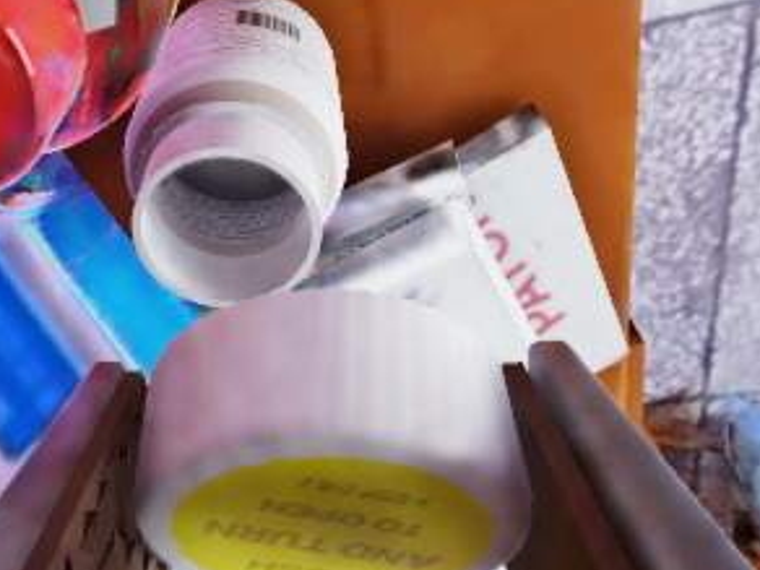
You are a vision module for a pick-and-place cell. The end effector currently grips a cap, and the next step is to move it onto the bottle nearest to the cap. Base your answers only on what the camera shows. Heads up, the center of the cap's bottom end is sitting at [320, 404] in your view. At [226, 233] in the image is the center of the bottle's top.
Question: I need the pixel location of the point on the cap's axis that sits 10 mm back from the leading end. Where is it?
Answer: [324, 489]

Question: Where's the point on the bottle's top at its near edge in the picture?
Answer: [226, 147]

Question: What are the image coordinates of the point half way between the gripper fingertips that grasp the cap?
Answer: [326, 461]

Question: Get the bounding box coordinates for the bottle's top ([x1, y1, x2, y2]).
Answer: [132, 149, 320, 307]

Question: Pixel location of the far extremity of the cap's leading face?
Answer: [308, 489]

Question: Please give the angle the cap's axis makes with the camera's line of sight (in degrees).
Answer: 56°

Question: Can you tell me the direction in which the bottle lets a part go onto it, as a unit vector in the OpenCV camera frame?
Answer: [0.10, -0.57, 0.82]

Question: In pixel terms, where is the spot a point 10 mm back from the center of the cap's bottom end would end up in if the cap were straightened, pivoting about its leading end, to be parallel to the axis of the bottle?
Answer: [324, 478]

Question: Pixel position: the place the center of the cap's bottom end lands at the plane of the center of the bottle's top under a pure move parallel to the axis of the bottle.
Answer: [310, 195]

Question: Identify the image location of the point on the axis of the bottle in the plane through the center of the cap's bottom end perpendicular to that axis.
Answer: [200, 445]

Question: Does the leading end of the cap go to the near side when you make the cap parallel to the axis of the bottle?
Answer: no

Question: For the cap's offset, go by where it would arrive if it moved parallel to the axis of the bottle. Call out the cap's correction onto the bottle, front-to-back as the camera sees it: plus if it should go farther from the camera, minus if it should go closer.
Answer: +7.6 mm

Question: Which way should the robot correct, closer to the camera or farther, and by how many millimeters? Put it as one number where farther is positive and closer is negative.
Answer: +7.6 mm

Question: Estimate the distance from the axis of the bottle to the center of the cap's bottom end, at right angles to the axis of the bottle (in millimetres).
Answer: 15.2 mm
